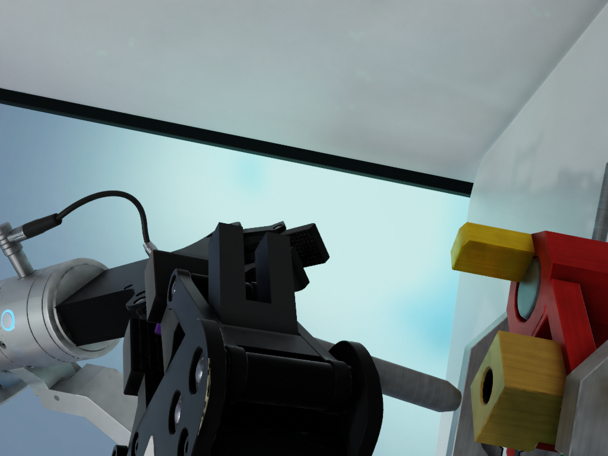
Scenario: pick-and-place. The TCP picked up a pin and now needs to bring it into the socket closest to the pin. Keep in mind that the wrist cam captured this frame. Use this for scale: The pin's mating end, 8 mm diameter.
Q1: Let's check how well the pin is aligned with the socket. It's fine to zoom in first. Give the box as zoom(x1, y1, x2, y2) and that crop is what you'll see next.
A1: zoom(370, 286, 540, 456)
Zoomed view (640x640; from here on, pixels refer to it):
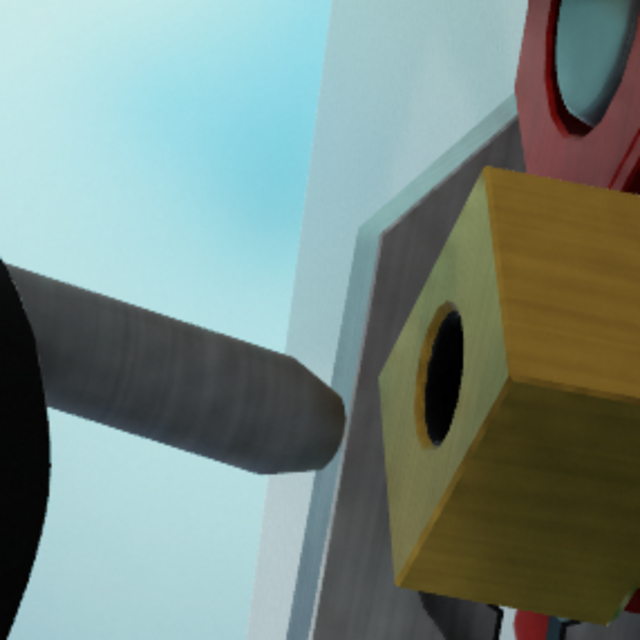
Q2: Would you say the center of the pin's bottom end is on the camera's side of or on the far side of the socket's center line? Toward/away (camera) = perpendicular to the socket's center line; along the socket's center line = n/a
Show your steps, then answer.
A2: Leading end at (330, 433), socket at (440, 377)
Gap along the axis ≈ 8.0 mm
Pushed straight in, it lands at (448, 456)
Its miss has a component of 19.5 px towards the camera
Scale that way ≈ 4.34 px/mm
Offset = 19.5 / 4.34 = 4.5 mm
Answer: Camera's side
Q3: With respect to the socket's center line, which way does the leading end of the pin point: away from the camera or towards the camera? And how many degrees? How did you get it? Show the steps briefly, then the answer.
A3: If it were straight, the pin would be seen about 76° from end-on
It's seen about 67° from end-on
Its tail end leans 76 - 67 = 9° towards the camera, so its leading end points away from the camera
Answer: 9 degrees away
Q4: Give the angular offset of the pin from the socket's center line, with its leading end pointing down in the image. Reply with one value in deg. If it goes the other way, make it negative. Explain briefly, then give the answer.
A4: Leading end at (330, 433)
10 mm back along its center line: (191, 388)
If it were straight, that would be at (181, 403)
The difference has a component of 17.2 px up in the image
At about 15.49 px/mm, that's 17.2 / 15.49 = 1.1 mm
Its tail end leans asin(1.1 / 10) = 6° that way, so its leading end points down in the image
Answer: 6
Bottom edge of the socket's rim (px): (430, 443)
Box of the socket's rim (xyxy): [419, 312, 461, 443]
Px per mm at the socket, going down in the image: 14.9
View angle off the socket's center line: 74 degrees
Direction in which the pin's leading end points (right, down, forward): [0.94, 0.33, 0.13]
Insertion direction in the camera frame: [0.98, 0.20, 0.00]
